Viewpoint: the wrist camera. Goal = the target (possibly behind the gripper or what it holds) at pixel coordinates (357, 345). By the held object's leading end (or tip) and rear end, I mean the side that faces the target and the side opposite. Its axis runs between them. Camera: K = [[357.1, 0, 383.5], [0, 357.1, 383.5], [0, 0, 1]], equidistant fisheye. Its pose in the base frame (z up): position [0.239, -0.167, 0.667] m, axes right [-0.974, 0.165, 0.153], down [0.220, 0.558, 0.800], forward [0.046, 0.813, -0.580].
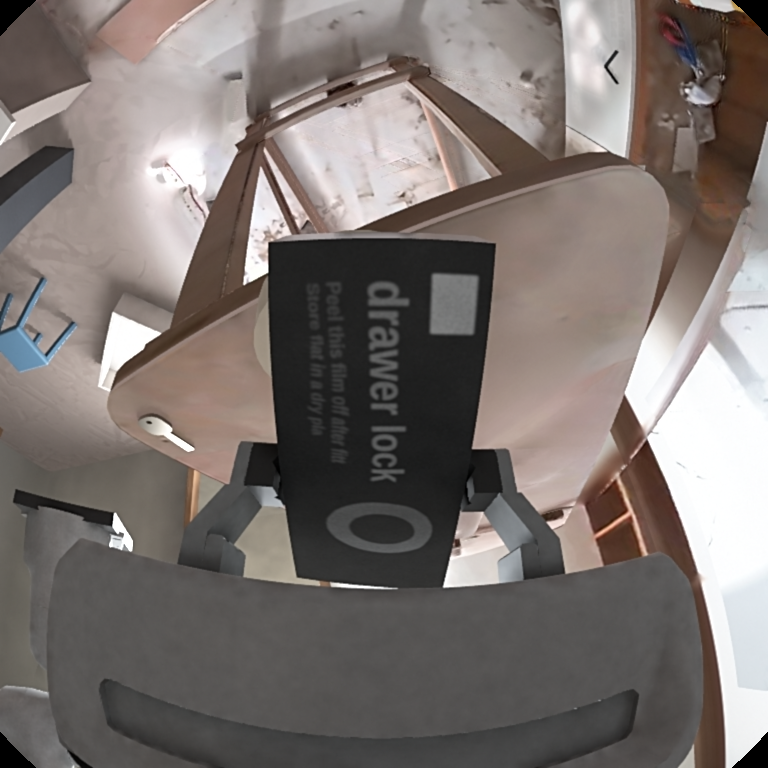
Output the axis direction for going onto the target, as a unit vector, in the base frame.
[0.00, 0.00, -1.00]
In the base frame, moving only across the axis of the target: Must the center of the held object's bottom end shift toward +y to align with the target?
yes
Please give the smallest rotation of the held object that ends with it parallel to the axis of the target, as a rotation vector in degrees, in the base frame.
[-27, -3, 0]
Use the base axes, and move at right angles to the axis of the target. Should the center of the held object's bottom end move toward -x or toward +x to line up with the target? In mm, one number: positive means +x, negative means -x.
-1.3
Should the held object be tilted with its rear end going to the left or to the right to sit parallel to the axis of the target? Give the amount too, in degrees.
6° right
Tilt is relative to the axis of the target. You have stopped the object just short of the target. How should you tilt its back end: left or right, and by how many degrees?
Right, 6°
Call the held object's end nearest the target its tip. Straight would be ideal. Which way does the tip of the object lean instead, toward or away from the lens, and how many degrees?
Away from the lens, 26°
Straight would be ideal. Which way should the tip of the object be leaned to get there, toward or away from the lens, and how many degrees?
Toward the lens, 26°
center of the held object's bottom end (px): [368, 445]
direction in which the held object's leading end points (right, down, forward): [-0.01, -0.47, 0.88]
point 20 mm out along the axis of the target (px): [362, 380]
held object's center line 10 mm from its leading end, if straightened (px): [372, 470]
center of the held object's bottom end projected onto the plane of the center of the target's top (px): [354, 344]
